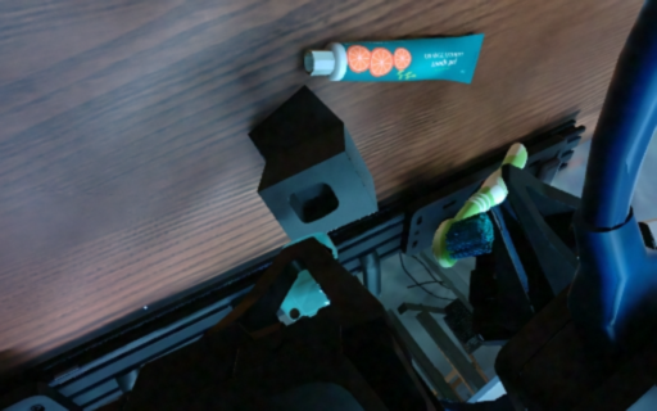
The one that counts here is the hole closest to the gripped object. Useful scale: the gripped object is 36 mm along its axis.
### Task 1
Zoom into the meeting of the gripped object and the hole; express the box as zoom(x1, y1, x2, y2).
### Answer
zoom(200, 130, 400, 330)
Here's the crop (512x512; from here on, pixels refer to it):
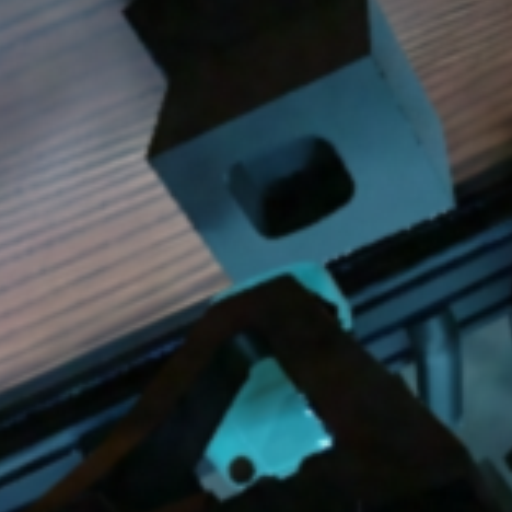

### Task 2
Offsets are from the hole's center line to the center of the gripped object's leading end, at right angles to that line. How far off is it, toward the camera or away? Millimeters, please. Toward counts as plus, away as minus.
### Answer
-5 mm

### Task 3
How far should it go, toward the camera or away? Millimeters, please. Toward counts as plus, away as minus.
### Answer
+5 mm

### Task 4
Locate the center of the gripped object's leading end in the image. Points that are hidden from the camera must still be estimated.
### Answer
[281, 301]

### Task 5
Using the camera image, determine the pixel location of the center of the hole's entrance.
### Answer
[291, 186]

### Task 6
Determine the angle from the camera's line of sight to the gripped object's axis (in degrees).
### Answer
37°

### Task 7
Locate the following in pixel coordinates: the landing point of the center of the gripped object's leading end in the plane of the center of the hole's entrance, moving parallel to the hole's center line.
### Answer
[289, 206]

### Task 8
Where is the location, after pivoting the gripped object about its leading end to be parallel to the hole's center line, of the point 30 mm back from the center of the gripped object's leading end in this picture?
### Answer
[272, 420]

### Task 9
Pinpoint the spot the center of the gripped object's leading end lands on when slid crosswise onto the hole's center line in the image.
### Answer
[284, 280]
